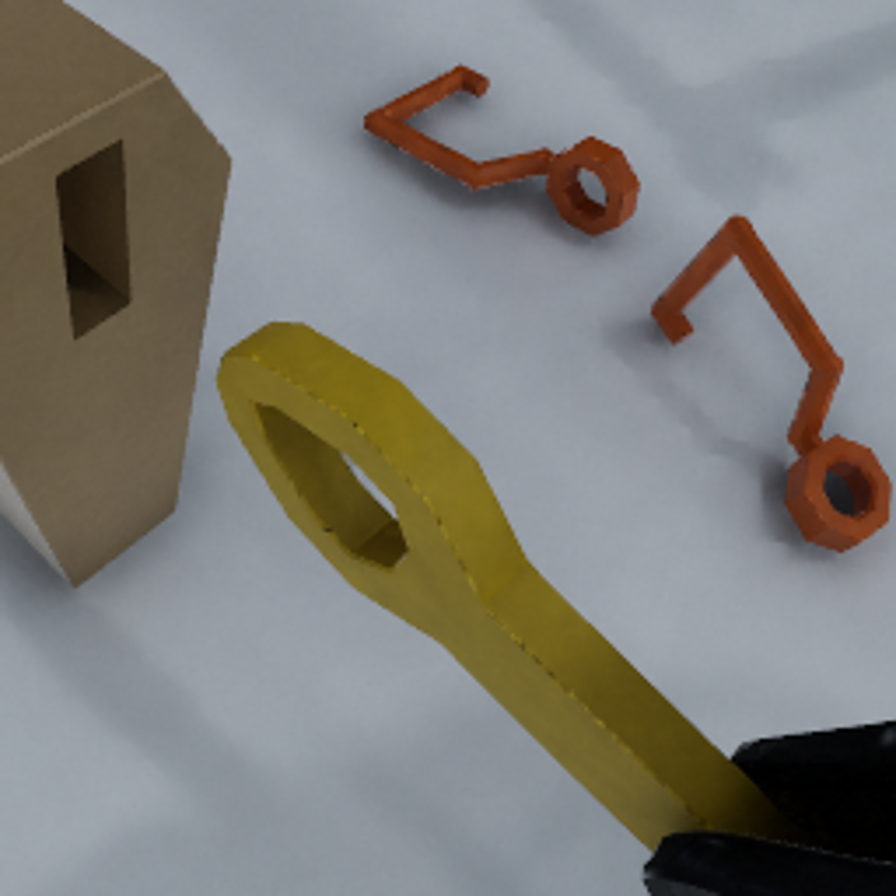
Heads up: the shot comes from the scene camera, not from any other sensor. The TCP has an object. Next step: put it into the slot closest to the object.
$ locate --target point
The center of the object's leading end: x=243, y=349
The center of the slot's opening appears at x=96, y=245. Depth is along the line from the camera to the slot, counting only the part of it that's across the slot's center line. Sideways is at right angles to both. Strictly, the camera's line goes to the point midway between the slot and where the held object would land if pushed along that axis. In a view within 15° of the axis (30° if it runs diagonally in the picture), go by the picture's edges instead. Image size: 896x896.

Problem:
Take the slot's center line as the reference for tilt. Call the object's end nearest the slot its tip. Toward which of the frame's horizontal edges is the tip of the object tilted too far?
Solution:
Toward the top edge

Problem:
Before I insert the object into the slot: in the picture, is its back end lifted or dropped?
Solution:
Dropped

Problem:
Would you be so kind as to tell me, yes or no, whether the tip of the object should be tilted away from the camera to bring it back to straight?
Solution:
Yes

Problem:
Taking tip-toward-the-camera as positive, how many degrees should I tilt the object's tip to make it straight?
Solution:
-9 degrees

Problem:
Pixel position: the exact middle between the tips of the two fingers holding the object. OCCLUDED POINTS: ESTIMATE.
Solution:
x=721, y=850

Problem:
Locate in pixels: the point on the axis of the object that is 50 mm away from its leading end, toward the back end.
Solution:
x=539, y=661

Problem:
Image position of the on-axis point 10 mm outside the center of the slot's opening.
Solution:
x=147, y=288

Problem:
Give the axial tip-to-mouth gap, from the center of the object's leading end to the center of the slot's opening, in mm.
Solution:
25 mm

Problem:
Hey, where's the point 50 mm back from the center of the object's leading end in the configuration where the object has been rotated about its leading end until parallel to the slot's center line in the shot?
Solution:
x=587, y=610

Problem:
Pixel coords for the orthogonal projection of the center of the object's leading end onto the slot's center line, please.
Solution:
x=232, y=358

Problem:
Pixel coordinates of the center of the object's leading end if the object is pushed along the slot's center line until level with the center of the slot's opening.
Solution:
x=107, y=238
